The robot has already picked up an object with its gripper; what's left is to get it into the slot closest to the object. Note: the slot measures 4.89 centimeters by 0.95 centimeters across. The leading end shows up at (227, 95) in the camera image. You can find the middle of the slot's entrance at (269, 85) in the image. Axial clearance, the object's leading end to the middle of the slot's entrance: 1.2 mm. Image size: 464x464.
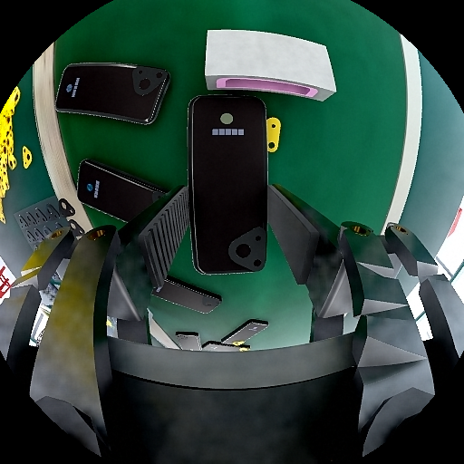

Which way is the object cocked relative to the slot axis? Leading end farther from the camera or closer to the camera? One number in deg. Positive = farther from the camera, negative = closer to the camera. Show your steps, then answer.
If it were straight, the object would be seen about 62° from end-on
It's seen about 61° from end-on
Its back end leans 62 - 61 = 1° closer to the camera, so its leading end points farther from the camera
So: +1
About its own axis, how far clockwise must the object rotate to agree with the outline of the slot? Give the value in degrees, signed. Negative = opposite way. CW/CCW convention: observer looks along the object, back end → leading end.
-3
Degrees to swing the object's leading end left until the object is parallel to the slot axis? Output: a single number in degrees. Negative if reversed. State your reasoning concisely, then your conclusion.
Leading end at (227, 95)
50 mm back along its center line: (228, 171)
If it were straight, that would be at (227, 171)
The difference has a component of 0.7 px right
At about 1.69 px/mm, that's 0.7 / 1.69 = 0.4 mm
Its back end leans asin(0.4 / 50) = 0° that way
So: 0
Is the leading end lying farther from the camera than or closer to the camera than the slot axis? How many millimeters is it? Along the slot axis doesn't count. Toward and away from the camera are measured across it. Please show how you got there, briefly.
Leading end at (227, 95), slot at (269, 85)
Gap along the axis ≈ 1.2 mm
Pushed straight in, it lands at (227, 94)
Its miss has a component of 8.9 px farther from the camera
Scale that way ≈ 0.77 px/mm
Offset = 8.9 / 0.77 = 11.6 mm
So: farther, 11.6 mm
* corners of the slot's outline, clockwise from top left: (225, 78), (312, 88), (305, 95), (225, 86)
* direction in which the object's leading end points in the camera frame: [-0.02, -0.97, -0.25]
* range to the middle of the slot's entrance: 11.3 cm
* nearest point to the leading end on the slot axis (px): (269, 86)
